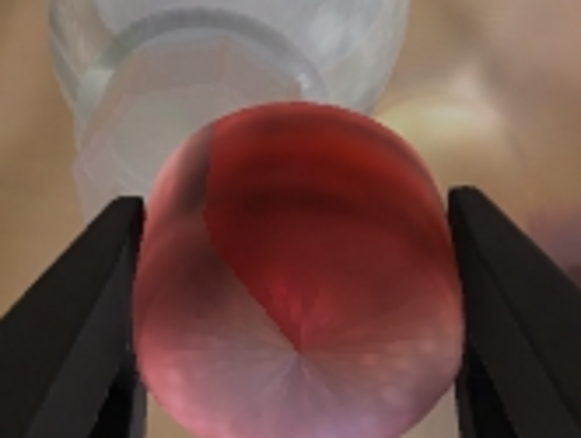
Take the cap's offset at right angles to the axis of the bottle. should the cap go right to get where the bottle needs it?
no
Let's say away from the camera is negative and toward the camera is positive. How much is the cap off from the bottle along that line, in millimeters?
-1.0 mm
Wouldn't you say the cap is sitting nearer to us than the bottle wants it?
No
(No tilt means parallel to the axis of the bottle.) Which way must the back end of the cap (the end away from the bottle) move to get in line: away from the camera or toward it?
Toward it
